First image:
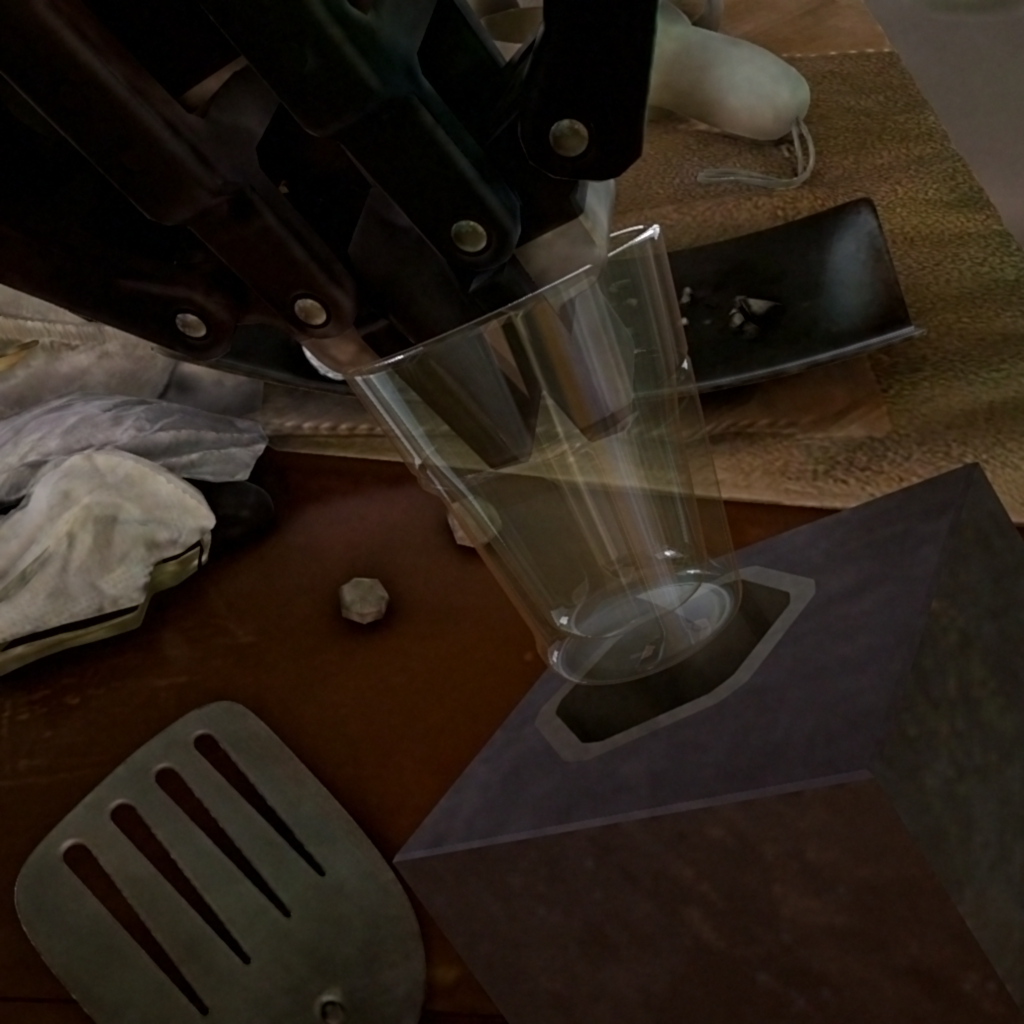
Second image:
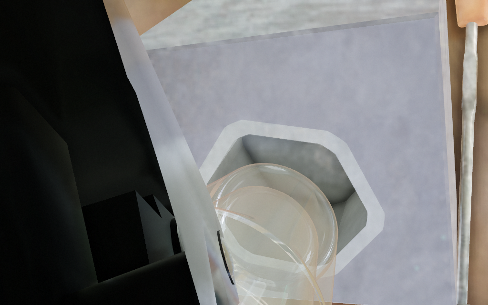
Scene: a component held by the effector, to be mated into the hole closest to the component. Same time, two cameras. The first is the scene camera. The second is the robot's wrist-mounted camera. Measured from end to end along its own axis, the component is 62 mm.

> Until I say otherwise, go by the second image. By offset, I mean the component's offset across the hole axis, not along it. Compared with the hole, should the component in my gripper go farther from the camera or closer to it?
It should go closer to the camera.
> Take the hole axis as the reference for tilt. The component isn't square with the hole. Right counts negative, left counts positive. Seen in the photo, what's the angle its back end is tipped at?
5°
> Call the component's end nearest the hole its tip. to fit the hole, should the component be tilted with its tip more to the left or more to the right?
left
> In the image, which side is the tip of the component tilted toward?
Right
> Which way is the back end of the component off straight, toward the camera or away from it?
Toward the camera, by 10°.
